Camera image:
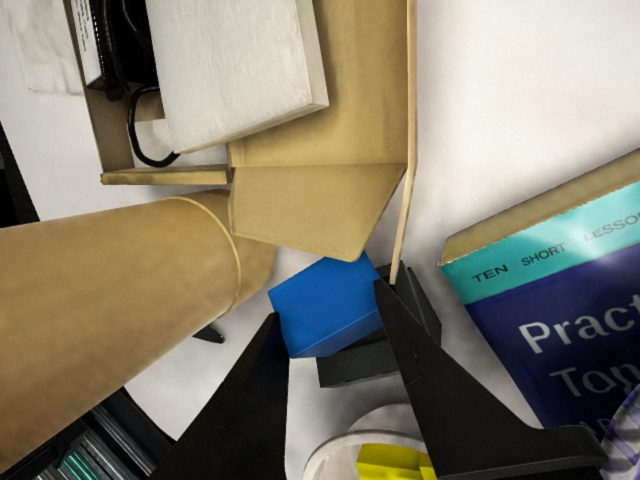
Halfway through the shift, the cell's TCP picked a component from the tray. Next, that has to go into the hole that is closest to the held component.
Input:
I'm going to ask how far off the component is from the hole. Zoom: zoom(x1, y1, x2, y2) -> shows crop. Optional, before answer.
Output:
zoom(290, 230, 470, 410)
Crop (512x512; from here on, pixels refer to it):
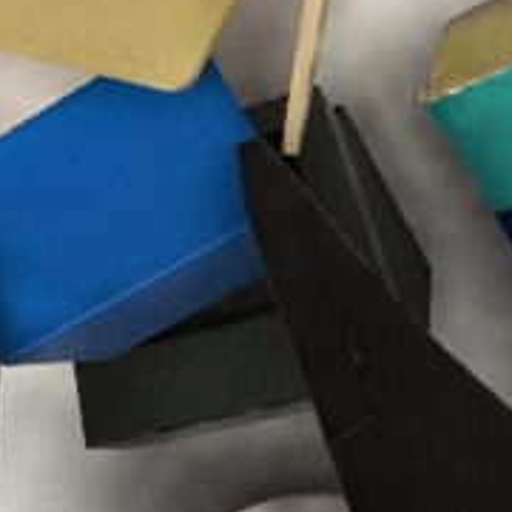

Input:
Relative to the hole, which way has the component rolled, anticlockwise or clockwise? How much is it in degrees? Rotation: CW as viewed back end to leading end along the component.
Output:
14° anticlockwise

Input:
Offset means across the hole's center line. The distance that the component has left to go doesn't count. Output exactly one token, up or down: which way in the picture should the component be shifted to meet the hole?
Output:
up

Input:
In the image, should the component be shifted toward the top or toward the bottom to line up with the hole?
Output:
Toward the top

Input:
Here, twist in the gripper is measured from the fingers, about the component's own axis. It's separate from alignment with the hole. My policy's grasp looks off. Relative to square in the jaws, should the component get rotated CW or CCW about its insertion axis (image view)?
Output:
CW

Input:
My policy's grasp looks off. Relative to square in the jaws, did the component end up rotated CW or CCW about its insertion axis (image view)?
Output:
CCW

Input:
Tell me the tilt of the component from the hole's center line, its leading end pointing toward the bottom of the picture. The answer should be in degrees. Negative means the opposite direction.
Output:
-1

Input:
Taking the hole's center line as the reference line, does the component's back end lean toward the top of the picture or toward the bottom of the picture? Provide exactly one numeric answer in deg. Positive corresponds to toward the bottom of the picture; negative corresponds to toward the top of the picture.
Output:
+1
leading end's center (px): [157, 224]
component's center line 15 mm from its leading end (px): [129, 206]
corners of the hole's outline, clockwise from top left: [100, 186], [286, 128], [337, 297], [130, 349]
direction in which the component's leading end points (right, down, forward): [0.38, 0.39, 0.84]
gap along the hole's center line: 24 mm
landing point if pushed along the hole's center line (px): [198, 249]
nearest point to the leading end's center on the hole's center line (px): [169, 210]
